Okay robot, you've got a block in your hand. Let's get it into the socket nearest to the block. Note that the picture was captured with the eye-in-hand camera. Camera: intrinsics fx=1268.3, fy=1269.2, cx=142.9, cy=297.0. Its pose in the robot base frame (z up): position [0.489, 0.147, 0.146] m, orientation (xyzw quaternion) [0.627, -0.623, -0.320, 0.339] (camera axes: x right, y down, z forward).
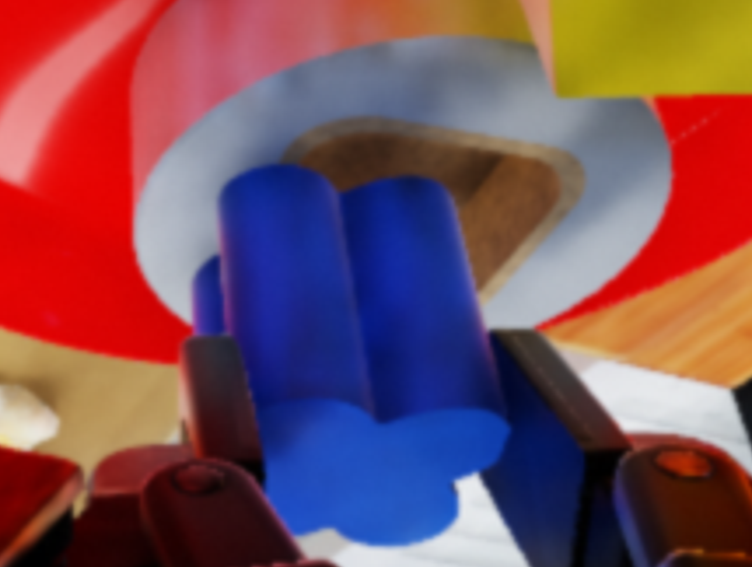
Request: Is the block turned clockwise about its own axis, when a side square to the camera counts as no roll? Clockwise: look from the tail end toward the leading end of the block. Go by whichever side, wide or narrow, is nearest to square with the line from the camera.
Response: Yes

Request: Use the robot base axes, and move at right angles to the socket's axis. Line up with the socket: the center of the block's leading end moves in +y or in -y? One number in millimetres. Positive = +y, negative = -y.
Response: -11.6

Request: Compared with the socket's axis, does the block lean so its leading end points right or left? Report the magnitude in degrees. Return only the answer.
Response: Left, 1.5°

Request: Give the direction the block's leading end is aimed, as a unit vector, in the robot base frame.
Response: [-0.08, 0.01, -1.00]

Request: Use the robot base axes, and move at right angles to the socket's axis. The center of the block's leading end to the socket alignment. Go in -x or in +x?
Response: +x

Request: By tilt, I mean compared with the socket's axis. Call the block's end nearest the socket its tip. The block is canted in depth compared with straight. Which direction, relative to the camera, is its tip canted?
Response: Away from the camera

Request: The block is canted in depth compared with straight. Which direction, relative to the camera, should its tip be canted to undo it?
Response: Toward the camera

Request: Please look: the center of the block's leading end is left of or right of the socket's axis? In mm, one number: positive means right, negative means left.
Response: -11.9

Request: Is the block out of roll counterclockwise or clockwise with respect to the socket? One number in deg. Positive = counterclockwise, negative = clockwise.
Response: 6.1

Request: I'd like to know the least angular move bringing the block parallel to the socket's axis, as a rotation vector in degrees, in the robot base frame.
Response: [0, -5, 0]

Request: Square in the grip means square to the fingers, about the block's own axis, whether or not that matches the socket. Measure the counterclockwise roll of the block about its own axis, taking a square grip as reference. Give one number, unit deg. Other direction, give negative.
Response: -9.8

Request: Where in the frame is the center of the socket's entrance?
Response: (396, 231)

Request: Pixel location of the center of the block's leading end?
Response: (318, 252)

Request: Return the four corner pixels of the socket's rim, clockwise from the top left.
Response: (323, 120), (588, 168), (455, 321), (226, 288)

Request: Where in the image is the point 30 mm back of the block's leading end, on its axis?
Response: (343, 419)

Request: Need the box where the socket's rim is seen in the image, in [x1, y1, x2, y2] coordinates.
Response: [226, 120, 588, 321]

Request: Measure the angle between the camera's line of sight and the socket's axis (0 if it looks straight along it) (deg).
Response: 53.8°

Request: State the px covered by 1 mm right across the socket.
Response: 6.8

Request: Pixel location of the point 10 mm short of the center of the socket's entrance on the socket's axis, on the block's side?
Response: (405, 286)

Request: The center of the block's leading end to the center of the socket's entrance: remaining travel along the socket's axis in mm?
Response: 1.8 mm

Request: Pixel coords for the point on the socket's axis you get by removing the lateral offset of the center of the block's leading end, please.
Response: (398, 241)

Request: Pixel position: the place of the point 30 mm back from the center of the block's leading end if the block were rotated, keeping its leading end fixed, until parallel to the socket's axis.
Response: (339, 428)

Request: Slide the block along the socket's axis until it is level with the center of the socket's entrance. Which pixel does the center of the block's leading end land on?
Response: (317, 242)
